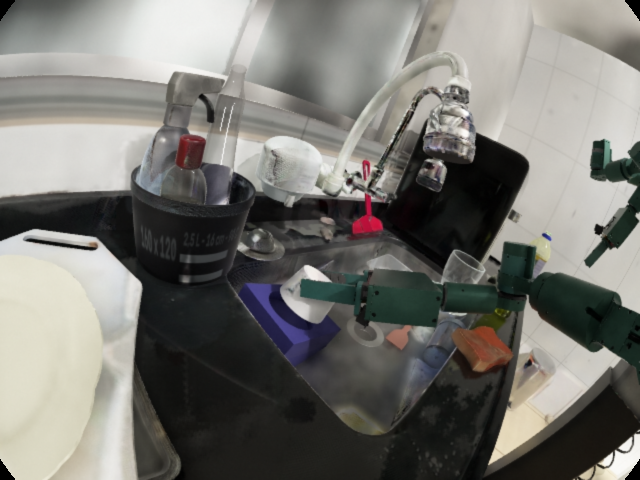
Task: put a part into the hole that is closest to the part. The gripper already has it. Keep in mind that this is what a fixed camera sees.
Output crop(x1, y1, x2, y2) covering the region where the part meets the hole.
crop(230, 270, 330, 370)
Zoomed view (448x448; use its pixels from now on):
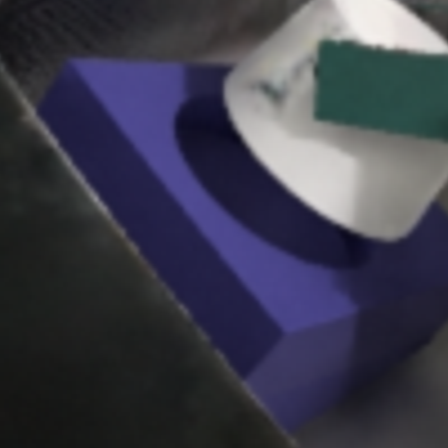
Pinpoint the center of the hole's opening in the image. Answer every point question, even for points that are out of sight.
(279, 178)
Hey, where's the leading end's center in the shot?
(319, 152)
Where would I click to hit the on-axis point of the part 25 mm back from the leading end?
(365, 100)
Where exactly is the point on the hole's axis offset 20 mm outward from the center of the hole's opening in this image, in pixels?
(312, 137)
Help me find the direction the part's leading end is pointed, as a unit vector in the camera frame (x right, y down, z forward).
[-0.63, 0.76, 0.16]
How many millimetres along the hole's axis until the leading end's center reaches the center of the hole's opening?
16.2 mm
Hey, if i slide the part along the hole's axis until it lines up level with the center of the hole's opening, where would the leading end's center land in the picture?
(293, 185)
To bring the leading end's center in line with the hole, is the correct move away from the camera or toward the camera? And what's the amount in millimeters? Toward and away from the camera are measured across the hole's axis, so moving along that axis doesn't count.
Unclear from this view: somewhere between 12.0 mm toward and 3.0 mm away. A closer look or another angle would help.
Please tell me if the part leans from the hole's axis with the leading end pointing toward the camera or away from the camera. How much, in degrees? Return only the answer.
Toward, 2°
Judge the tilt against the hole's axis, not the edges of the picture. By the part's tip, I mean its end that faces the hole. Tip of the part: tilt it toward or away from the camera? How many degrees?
Away, 2°
